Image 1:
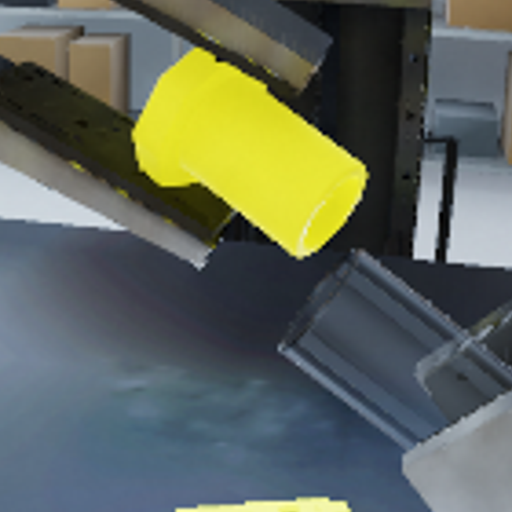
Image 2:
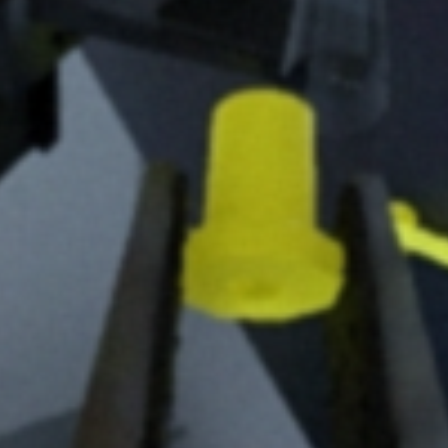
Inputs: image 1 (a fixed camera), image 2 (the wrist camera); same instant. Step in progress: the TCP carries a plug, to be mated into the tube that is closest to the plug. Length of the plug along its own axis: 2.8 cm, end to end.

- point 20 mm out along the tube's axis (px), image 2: (329, 178)
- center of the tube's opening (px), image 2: (335, 98)
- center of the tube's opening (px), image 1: (317, 298)
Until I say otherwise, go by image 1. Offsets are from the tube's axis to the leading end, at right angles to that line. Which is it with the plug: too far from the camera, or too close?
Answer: Too close to the camera, 2.8 mm.
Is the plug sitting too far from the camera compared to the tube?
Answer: No
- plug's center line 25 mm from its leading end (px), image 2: (257, 266)
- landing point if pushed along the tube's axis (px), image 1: (365, 239)
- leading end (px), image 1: (332, 213)
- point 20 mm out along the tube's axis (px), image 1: (208, 214)
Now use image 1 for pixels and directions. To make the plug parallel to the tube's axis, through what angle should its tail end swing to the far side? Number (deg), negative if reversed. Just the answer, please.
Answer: -21.8
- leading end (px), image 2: (263, 116)
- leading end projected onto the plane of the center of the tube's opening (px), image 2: (267, 94)
